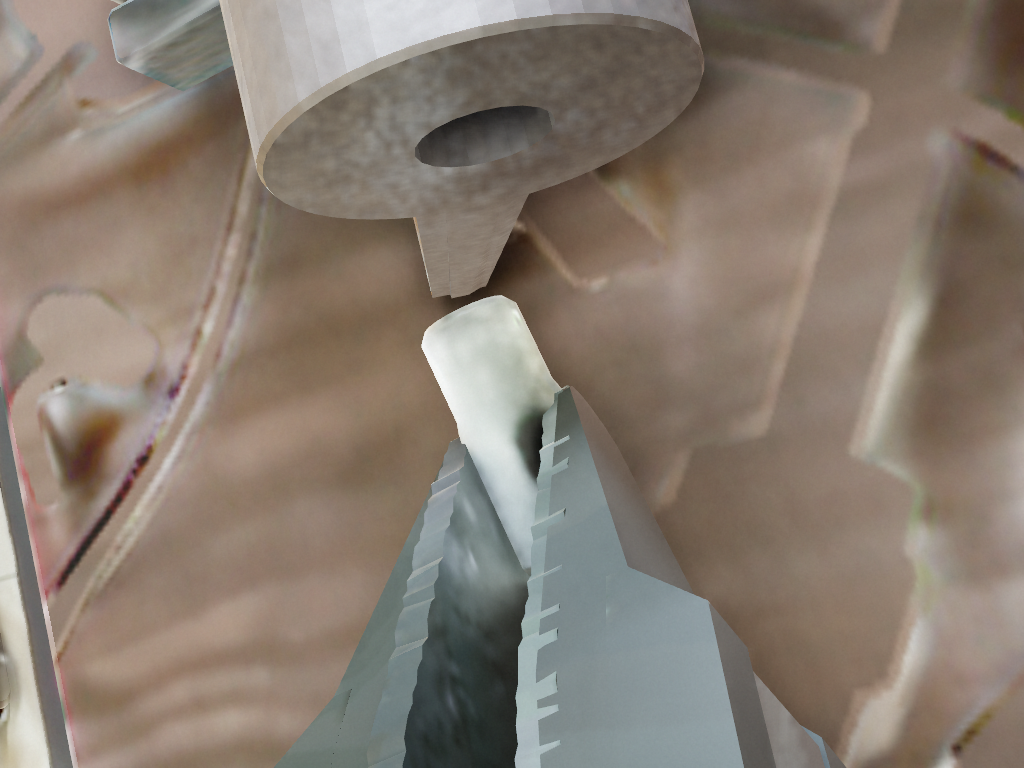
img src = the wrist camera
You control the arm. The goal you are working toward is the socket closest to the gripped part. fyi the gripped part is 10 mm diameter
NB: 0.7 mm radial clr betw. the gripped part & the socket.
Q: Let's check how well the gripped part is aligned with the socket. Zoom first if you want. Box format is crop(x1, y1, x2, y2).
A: crop(50, 0, 670, 620)
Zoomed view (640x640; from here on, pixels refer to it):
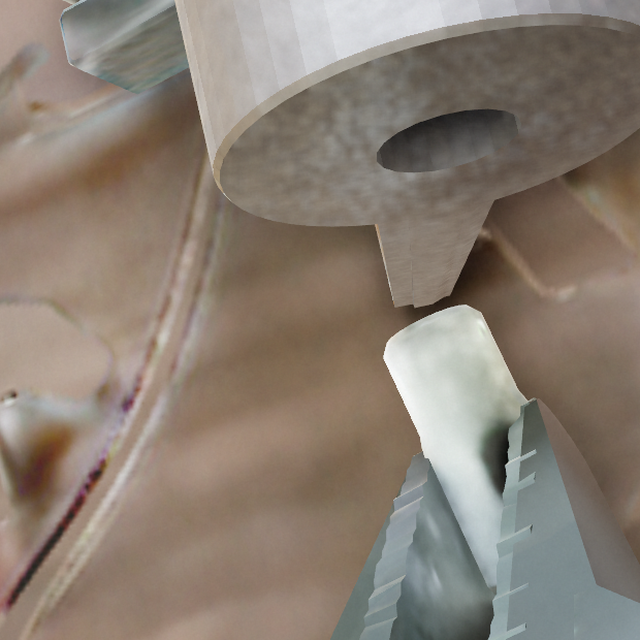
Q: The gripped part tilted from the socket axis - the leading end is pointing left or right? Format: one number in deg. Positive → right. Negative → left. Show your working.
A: Leading end at [427, 326]
10 mm back along its center line: [479, 434]
If it were straight, that would be at [456, 442]
The difference has a component of 24.2 px right
At about 12.21 px/mm, that's 24.2 / 12.21 = 2.0 mm
Its rear end leans asin(2.0 / 10) = 12° that way, so its leading end points left
Final answer: -12
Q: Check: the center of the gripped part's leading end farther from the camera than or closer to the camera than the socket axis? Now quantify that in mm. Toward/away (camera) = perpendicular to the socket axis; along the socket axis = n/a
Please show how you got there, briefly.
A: Leading end at [427, 326], socket at [448, 142]
Gap along the axis ≈ 11.7 mm
Pushed straight in, it lands at [395, 193]
Its miss has a component of 36.8 px farther from the camera
Scale that way ≈ 4.21 px/mm
Offset = 36.8 / 4.21 = 8.7 mm
Final answer: farther, 8.7 mm
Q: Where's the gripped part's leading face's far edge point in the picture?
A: [431, 335]
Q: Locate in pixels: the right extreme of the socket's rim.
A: [521, 124]
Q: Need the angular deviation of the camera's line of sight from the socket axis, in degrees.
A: 70°
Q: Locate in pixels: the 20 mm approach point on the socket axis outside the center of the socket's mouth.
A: [511, 393]
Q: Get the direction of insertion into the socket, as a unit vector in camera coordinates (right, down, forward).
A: [-0.24, -0.96, 0.13]
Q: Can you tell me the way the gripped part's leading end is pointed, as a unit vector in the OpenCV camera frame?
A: [-0.43, -0.90, 0.12]
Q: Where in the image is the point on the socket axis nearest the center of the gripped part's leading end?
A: [485, 287]
